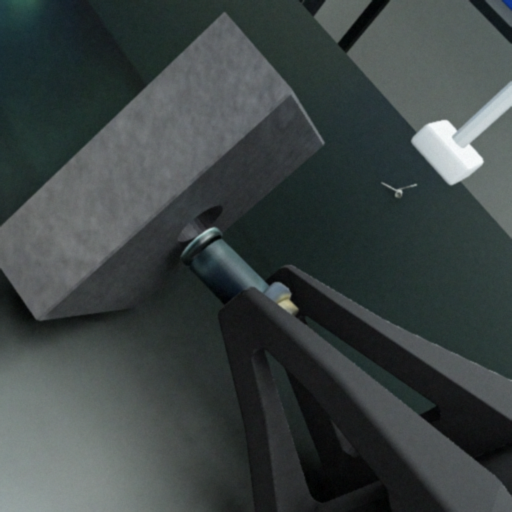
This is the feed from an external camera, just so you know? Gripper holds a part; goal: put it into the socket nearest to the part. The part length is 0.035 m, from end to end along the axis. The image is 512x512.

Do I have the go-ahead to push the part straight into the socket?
No. Swing the part's tail end 5 deg left, pivoting on its leading end. Move the part 4.0 mm right and 2.8 mm toward the camera. Then guide it straight in.
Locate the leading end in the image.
(198, 243)
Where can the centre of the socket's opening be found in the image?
(200, 224)
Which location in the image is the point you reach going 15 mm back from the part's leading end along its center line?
(232, 281)
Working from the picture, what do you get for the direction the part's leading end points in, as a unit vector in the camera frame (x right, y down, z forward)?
[-0.67, -0.72, 0.18]
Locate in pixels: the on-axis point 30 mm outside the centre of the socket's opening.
(264, 305)
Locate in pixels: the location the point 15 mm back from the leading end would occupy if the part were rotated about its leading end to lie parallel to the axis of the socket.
(229, 283)
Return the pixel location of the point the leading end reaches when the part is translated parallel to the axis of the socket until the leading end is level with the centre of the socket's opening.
(191, 234)
